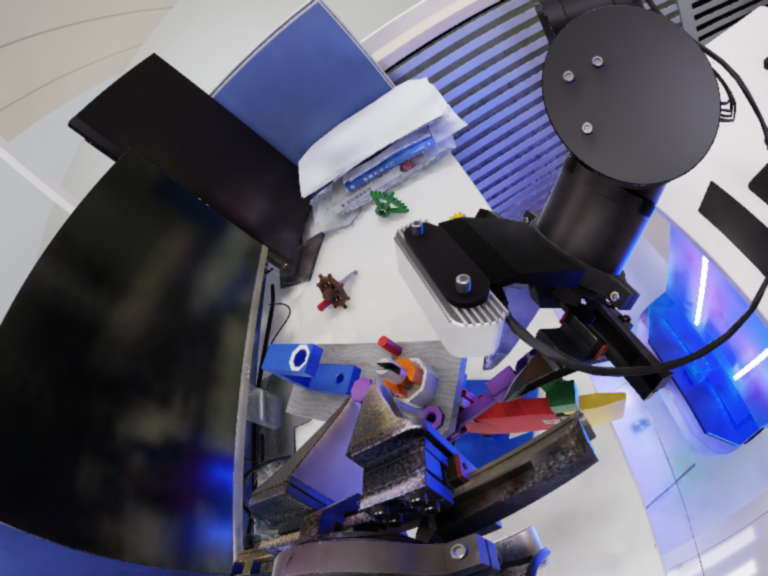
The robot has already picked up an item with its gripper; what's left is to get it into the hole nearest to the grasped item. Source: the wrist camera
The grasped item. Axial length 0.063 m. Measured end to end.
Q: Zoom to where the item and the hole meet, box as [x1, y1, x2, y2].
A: [380, 360, 480, 460]
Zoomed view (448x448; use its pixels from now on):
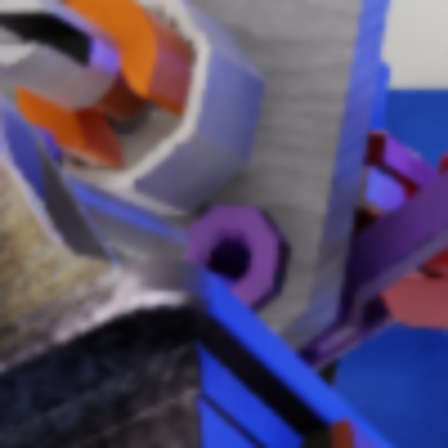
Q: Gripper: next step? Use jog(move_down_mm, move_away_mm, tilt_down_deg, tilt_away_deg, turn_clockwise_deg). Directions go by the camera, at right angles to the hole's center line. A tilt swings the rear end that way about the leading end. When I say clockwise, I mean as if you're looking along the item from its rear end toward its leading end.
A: jog(-1.4, 1.5, -1, 1, 0)
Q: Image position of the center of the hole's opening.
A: (225, 259)
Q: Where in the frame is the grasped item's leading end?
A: (178, 248)
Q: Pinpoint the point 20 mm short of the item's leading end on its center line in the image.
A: (106, 217)
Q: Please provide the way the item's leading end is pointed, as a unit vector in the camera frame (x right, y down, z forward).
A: [0.57, 0.49, 0.66]
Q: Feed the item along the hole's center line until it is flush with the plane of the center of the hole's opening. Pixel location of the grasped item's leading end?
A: (229, 270)
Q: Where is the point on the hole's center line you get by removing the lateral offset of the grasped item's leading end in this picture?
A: (174, 236)
